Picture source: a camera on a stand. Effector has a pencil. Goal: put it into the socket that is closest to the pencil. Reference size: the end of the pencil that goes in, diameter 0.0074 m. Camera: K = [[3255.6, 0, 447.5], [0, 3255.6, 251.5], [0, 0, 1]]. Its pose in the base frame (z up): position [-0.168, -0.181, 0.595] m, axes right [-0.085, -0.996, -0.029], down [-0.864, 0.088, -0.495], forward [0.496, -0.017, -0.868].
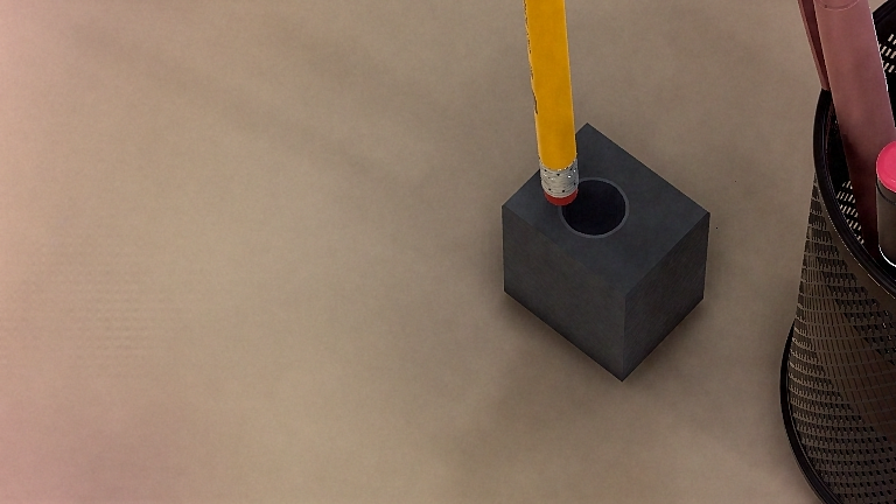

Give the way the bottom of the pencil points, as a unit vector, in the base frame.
[0.08, -0.05, -1.00]
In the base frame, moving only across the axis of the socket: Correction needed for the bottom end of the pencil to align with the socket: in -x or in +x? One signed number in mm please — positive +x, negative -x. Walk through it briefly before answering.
Move right ≈ 6.5 mm, along [-0.11, -0.99, 0.00]
Move away from the camera ≈ -0.8 mm, along [0.99, -0.11, 0.00]
x: 6.5 × -0.11 + -0.8 × 0.99 = -1.5 mm
Answer: -1.5
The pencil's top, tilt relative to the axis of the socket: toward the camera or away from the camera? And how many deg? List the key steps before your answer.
If it were straight, the pencil would be seen about 31° from end-on
It's seen about 26° from end-on
Its top leans 31 - 26 = 5° toward the camera, so its bottom points away from the camera
Answer: Toward, 5°
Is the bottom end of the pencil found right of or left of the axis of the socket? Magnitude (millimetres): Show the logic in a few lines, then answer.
Bottom at (561, 191), socket at (593, 207)
Gap along the axis ≈ 4.7 mm
Pushed straight in, it lands at (560, 203)
Its miss has a component of 32.7 px left
Scale that way ≈ 5.03 px/mm
Offset = 32.7 / 5.03 = 6.5 mm
Answer: Left, 6.5 mm
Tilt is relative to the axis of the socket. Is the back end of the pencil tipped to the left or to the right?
left
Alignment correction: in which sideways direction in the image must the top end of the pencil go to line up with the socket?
Right
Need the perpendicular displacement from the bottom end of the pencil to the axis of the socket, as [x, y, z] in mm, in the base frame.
[-1.6, -6.4, 0.0]
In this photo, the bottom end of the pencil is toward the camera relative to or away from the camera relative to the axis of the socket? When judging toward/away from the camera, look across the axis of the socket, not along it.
Away
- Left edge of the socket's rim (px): (561, 207)
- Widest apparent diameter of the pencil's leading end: 34 px
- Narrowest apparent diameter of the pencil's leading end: 30 px
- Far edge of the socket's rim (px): (593, 179)
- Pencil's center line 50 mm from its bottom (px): (549, 72)
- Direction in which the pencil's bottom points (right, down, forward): [0.07, 0.42, 0.90]
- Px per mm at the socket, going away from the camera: 4.3
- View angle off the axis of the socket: 30°
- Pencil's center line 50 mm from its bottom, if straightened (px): (561, 52)
